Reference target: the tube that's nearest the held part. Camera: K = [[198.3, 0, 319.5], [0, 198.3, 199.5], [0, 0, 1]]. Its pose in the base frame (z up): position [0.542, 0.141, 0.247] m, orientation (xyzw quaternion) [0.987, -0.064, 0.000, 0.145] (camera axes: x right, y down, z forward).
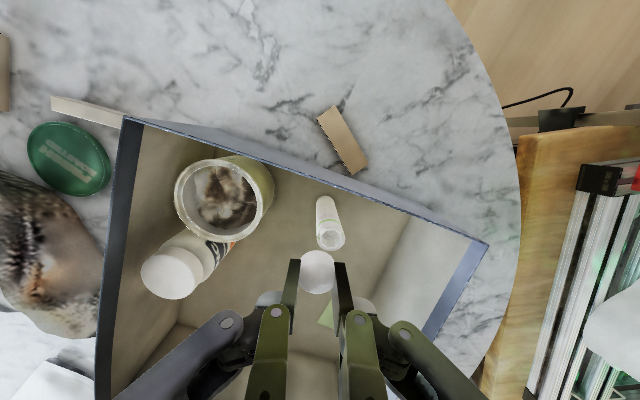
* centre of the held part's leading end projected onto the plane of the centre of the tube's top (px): (316, 242)
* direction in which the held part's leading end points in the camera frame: [-0.03, -0.27, 0.96]
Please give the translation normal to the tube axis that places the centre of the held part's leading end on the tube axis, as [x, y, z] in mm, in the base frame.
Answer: [12.2, 1.6, 0.0]
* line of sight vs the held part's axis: 34 degrees
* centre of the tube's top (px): (330, 238)
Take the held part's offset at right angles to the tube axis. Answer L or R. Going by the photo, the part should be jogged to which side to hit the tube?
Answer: R
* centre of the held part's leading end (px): (316, 265)
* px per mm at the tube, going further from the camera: 1.1
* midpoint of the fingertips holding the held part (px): (316, 272)
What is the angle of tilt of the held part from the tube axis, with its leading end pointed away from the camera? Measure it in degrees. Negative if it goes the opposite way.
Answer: 1
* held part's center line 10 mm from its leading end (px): (317, 275)
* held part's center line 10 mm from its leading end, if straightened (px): (316, 275)
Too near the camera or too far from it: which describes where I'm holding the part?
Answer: Too far from it.
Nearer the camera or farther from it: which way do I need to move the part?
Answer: Nearer the camera.
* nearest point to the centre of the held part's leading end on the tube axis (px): (334, 261)
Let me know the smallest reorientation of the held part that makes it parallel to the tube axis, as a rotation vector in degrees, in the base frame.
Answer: [1, -1, 0]
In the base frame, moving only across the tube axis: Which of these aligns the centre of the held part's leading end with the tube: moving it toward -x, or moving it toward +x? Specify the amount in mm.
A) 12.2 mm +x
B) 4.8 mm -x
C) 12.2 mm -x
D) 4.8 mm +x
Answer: A
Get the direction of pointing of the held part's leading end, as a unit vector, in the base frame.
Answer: [-0.02, -0.01, -1.00]
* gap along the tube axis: 32.2 mm
